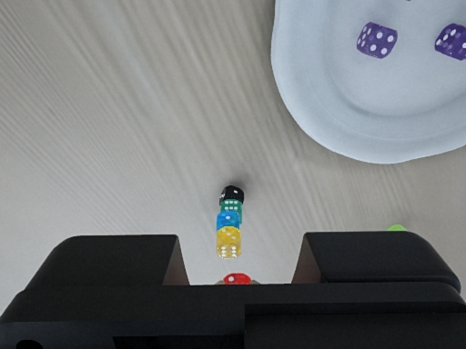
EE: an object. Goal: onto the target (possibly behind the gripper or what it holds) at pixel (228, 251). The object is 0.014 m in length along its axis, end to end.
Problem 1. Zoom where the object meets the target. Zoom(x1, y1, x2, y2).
zoom(180, 210, 280, 310)
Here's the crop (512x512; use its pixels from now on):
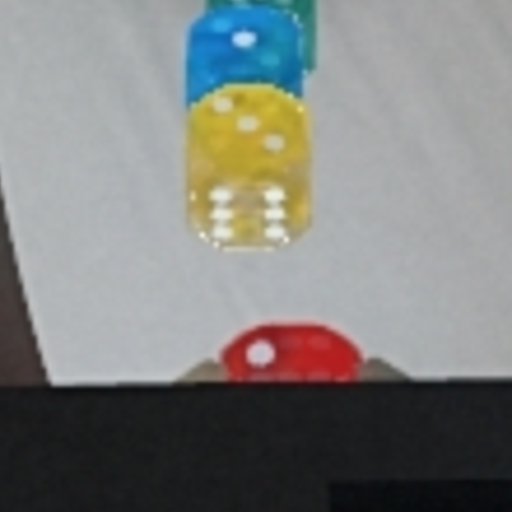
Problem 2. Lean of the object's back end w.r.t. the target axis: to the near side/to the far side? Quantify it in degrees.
3 degrees to the far side
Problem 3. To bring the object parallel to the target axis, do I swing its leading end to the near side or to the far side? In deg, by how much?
3 degrees to the far side
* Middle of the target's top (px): (248, 214)
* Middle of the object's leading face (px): (290, 359)
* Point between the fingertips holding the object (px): (282, 397)
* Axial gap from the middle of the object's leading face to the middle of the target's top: 19 mm
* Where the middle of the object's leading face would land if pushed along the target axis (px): (288, 212)
